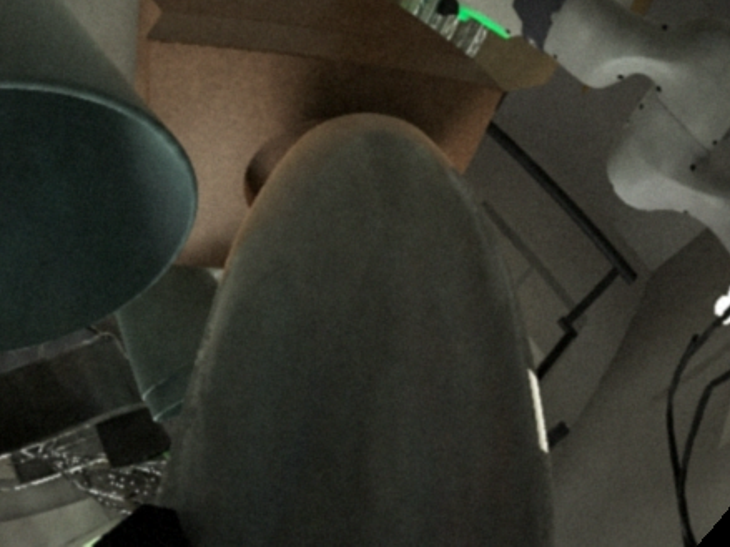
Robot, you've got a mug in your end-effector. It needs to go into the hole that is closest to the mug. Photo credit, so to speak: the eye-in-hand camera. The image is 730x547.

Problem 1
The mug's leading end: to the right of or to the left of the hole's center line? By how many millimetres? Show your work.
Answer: Leading end at (363, 173), hole at (325, 186)
Gap along the axis ≈ 11.4 mm
Pushed straight in, it lands at (357, 156)
Its miss has a component of 39.0 px right
Scale that way ≈ 2.31 px/mm
Offset = 39.0 / 2.31 = 16.9 mm
So: Right, 16.9 mm
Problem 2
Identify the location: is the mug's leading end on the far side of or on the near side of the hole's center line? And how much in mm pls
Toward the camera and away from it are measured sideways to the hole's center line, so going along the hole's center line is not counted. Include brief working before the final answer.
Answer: Leading end at (363, 173), hole at (325, 186)
Gap along the axis ≈ 11.4 mm
Pushed straight in, it lands at (357, 156)
Its miss has a component of 21.1 px to the near side
Scale that way ≈ 1.73 px/mm
Offset = 21.1 / 1.73 = 12.2 mm
So: Near side, 12.2 mm
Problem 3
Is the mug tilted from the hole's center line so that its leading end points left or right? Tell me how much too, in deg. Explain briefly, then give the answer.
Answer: Leading end at (363, 173)
50 mm back along its center line: (365, 284)
If it were straight, that would be at (393, 276)
The difference has a component of 29.7 px left
At about 3.16 px/mm, that's 29.7 / 3.16 = 9.4 mm
Its tail end leans asin(9.4 / 50) = 11° that way, so its leading end points right
So: Right, 11 deg
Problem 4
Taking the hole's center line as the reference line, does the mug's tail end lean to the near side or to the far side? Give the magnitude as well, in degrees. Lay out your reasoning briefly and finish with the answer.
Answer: If it were straight, the mug would be seen about 43° from end-on
It's seen about 45° from end-on
Its tail end leans 45 - 43 = 2° to the far side, so its leading end points to the near side
So: Far side, 2 deg
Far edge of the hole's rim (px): (339, 236)
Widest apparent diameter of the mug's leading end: 153 px
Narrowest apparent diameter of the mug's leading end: 110 px
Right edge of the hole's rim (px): (402, 165)
